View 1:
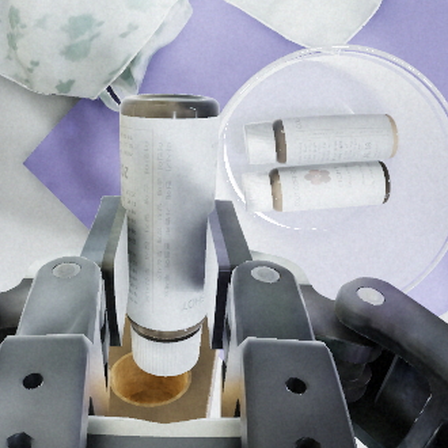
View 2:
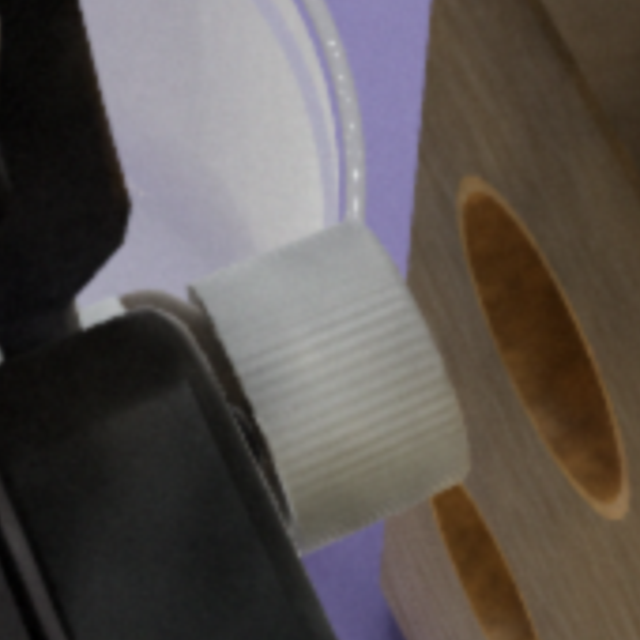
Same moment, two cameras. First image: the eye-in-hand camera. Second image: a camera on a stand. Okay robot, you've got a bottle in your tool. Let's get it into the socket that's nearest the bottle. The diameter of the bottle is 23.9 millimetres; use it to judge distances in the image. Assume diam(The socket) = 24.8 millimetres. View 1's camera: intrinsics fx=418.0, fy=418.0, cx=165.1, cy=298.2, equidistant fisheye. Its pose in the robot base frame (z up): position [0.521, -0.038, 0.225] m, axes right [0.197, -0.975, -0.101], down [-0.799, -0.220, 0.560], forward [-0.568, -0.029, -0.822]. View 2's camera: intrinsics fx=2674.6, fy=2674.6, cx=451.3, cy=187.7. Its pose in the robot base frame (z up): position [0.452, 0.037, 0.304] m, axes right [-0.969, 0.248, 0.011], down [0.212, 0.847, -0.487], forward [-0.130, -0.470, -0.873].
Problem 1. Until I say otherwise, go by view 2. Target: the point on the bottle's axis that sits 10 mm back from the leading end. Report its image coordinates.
(288, 400)

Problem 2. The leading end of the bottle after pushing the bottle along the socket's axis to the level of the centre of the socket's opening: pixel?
(507, 304)

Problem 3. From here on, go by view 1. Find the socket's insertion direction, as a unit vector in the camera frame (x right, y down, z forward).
[0.01, 0.83, 0.56]

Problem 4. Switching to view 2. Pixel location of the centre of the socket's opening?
(539, 347)

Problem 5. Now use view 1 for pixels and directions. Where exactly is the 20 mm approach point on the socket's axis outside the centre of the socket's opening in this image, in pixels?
(147, 328)

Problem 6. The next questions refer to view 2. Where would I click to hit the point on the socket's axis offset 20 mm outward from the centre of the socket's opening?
(290, 459)

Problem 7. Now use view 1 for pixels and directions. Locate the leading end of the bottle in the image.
(165, 355)

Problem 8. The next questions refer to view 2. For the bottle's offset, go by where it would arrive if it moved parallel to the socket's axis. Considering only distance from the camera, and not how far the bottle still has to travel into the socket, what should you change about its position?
Move it closer to the camera

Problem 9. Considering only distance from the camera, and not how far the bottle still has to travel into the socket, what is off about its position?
It is too far from the camera

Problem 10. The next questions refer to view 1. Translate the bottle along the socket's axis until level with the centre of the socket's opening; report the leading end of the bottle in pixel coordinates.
(165, 372)

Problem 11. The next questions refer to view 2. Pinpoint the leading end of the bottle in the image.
(413, 346)

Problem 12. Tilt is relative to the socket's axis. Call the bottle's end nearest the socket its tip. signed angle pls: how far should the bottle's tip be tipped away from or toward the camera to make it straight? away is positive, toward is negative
+2°

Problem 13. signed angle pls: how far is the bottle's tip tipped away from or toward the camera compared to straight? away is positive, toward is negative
-2°

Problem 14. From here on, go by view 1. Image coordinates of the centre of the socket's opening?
(150, 375)

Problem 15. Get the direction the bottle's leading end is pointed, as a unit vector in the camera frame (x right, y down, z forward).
[-0.01, 0.84, 0.54]
